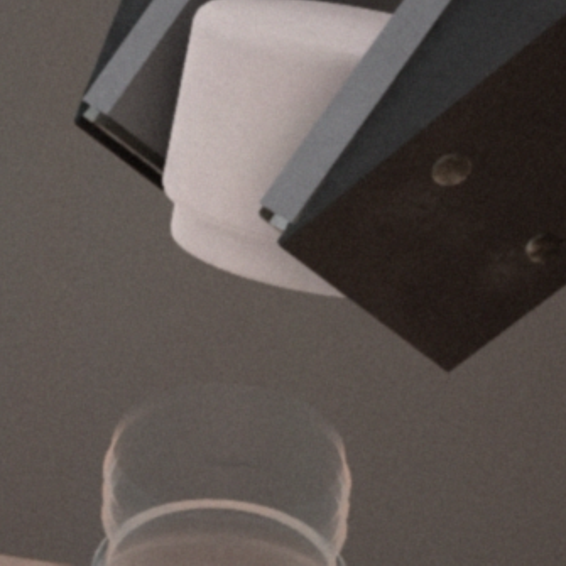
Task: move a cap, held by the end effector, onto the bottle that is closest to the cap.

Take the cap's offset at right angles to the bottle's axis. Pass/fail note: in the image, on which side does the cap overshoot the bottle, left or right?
Right
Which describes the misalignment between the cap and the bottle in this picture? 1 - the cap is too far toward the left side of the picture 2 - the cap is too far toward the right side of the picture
2
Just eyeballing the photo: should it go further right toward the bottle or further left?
It should go further left.
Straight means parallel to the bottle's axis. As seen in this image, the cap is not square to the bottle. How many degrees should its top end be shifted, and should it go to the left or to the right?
6 degrees, to the left
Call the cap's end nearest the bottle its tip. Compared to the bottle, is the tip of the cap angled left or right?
Left.
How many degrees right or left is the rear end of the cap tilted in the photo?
6° right.
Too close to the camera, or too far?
Too far.
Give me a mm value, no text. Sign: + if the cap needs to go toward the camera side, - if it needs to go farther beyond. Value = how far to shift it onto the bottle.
4.2
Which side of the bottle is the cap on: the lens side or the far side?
the far side
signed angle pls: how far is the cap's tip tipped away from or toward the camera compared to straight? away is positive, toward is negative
-15°
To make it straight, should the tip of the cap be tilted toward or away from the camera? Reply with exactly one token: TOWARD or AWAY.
AWAY
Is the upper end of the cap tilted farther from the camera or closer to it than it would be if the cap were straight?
farther
